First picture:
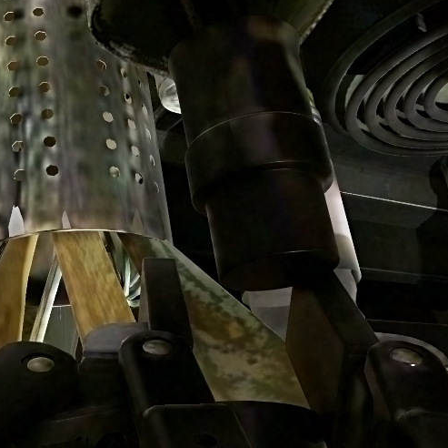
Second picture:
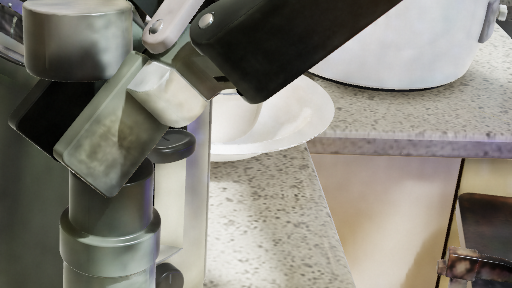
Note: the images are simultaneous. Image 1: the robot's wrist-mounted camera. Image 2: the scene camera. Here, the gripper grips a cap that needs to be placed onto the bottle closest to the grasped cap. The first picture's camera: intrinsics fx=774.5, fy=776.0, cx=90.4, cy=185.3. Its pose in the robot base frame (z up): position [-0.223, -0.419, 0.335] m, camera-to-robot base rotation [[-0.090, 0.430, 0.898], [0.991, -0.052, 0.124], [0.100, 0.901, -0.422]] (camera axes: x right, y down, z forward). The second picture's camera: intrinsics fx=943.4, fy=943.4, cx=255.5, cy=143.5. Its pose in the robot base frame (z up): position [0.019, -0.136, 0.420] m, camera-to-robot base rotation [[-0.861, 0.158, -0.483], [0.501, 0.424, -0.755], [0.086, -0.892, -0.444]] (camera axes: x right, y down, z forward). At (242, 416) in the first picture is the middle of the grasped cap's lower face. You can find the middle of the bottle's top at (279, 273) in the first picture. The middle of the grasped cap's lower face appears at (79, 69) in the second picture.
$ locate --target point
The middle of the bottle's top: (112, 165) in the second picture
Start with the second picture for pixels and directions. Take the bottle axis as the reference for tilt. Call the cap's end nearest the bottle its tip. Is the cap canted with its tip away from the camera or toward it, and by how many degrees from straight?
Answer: Tip toward the camera, 8°
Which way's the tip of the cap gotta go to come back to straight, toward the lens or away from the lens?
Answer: Away
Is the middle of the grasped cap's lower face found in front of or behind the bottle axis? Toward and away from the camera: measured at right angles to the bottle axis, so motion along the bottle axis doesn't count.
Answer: behind
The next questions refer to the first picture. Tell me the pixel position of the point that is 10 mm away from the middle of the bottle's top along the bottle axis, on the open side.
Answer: (289, 321)
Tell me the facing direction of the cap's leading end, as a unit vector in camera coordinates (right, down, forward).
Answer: [0.04, -0.89, 0.46]
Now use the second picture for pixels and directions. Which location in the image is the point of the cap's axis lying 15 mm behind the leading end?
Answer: (78, 17)
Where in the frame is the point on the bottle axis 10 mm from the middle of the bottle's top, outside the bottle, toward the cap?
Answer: (112, 134)
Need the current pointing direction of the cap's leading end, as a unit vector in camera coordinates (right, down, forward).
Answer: [-0.04, 0.95, 0.31]
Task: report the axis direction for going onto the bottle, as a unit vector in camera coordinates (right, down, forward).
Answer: [-0.09, 0.89, 0.44]
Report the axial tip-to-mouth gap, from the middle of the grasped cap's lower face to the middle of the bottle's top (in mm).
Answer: 26.5 mm
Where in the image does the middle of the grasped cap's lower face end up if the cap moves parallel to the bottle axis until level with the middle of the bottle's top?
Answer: (79, 152)
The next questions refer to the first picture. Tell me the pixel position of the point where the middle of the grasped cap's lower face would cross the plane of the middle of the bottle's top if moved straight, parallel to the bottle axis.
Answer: (219, 286)
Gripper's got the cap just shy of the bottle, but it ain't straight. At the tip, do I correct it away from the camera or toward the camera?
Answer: Toward
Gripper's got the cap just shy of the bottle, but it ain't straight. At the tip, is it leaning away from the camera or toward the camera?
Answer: Away
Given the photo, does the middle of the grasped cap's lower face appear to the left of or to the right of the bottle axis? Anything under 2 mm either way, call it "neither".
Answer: left
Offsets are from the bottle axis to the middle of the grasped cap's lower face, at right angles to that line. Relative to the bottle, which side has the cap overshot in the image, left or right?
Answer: Left
